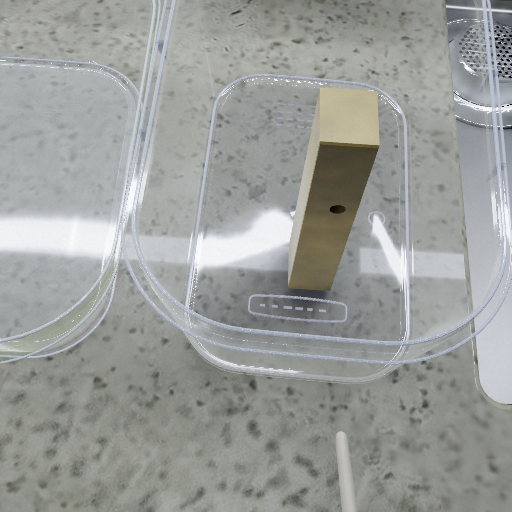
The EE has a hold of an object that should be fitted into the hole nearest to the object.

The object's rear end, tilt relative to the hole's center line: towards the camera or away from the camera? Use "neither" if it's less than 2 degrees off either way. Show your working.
If it were straight, the object would be seen about 75° from end-on
It's seen about 82° from end-on
Its rear end leans 82 - 75 = 7° away from the camera, so its leading end points towards the camera
So: away
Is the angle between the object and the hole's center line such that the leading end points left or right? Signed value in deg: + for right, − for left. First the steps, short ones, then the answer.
Leading end at (340, 431)
20 mm back along its center line: (348, 502)
If it were straight, that would be at (341, 502)
The difference has a component of 7.4 px right
At about 3.55 px/mm, that's 7.4 / 3.55 = 2.1 mm
Its rear end leans asin(2.1 / 20) = 6° that way, so its leading end points left
So: -6
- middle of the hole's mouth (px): (337, 209)
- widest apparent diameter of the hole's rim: 16 px
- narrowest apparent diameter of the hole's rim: 8 px
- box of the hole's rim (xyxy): [329, 205, 345, 213]
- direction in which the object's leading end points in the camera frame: [-0.07, -0.92, 0.38]
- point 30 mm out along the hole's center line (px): (338, 287)
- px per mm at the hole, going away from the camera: 1.5
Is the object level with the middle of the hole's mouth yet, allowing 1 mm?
no
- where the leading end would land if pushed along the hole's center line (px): (338, 208)
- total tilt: 9 degrees
